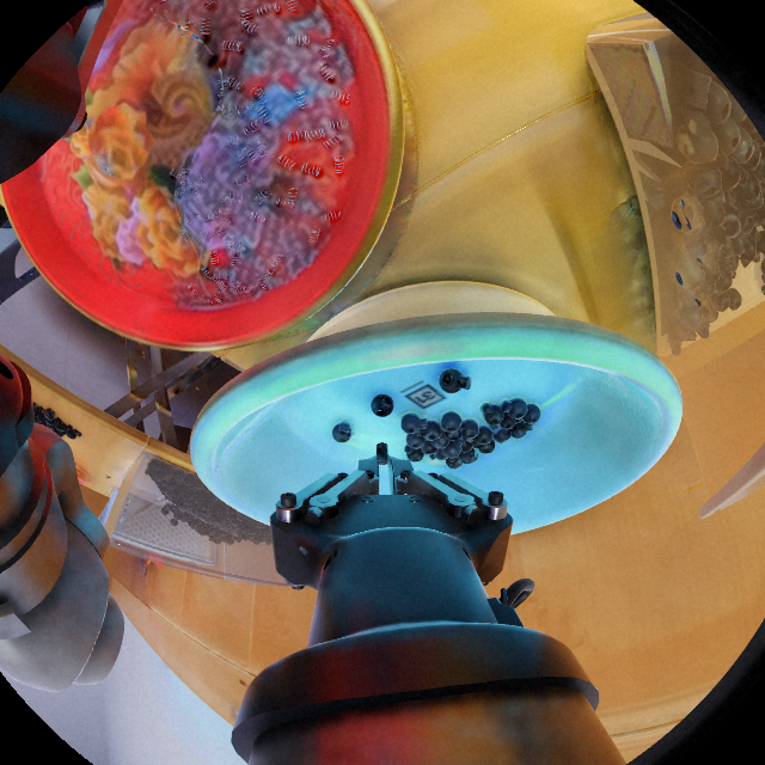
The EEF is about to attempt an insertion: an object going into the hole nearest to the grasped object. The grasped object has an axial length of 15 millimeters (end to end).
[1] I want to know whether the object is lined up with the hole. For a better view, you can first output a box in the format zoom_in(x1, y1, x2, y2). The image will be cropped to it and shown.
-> zoom_in(330, 380, 450, 500)
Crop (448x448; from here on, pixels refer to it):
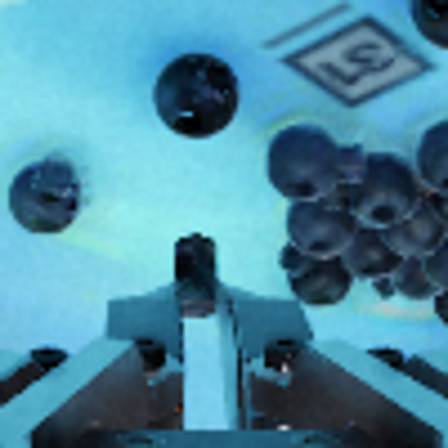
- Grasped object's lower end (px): [195, 234]
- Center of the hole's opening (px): [196, 124]
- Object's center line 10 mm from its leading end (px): [196, 282]
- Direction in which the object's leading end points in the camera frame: [-0.02, -0.80, 0.60]
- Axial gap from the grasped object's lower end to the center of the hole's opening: 0.0260 m
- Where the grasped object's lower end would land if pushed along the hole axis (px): [195, 119]
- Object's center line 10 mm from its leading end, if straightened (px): [195, 282]
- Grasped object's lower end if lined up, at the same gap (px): [196, 238]
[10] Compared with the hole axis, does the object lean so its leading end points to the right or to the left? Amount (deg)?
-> 0.8° left
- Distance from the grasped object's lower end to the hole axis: 0.0017 m
